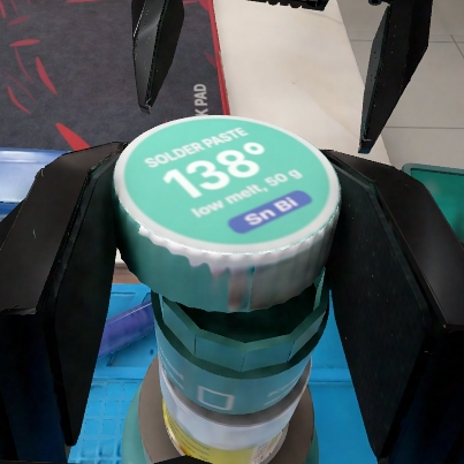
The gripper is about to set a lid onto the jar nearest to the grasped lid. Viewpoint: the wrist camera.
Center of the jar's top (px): (243, 263)
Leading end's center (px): (221, 226)
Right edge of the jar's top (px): (333, 277)
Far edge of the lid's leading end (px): (232, 164)
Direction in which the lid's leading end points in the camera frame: [-0.04, 0.83, 0.56]
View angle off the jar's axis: 31°
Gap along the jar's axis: 7 mm
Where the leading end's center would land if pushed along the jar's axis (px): (219, 246)
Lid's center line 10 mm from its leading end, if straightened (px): (225, 191)
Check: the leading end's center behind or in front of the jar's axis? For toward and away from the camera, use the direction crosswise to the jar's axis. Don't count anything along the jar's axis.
Behind
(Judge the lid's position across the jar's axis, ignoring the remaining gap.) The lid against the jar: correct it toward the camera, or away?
toward the camera
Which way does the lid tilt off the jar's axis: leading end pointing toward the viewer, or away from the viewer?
Toward
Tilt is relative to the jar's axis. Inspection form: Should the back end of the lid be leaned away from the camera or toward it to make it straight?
The back end should be leaned 12° toward the camera.
